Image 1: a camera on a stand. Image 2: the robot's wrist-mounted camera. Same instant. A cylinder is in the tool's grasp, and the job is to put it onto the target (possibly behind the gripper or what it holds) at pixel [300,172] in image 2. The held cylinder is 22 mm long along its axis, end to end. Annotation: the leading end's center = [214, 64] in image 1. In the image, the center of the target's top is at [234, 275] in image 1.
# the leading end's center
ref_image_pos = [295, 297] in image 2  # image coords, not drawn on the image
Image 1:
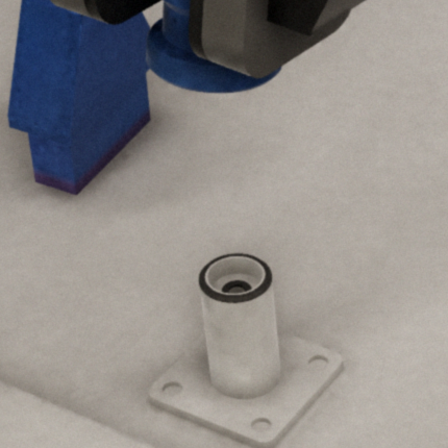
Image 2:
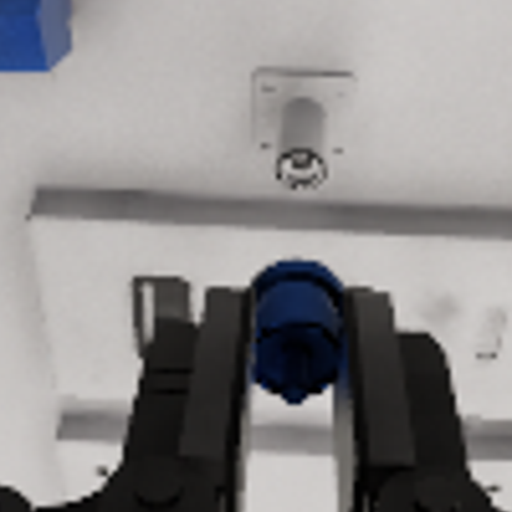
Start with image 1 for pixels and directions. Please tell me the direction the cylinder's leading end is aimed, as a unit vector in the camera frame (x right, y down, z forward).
[-0.07, 0.86, 0.51]

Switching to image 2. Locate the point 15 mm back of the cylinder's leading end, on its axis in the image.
[294, 361]

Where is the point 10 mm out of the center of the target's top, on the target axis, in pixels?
[299, 211]

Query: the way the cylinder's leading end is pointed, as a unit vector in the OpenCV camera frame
[0.05, -0.46, 0.88]

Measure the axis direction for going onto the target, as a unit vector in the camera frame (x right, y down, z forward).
[0.07, -0.61, 0.79]

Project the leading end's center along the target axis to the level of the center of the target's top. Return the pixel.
[300, 172]

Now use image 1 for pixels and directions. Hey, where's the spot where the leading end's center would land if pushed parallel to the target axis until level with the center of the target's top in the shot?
[234, 275]

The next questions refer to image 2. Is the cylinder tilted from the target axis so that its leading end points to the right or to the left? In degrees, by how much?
1.1° left

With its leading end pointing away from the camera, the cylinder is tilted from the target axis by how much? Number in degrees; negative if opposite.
+9.9

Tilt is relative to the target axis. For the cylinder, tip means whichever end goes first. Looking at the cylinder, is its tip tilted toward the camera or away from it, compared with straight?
away
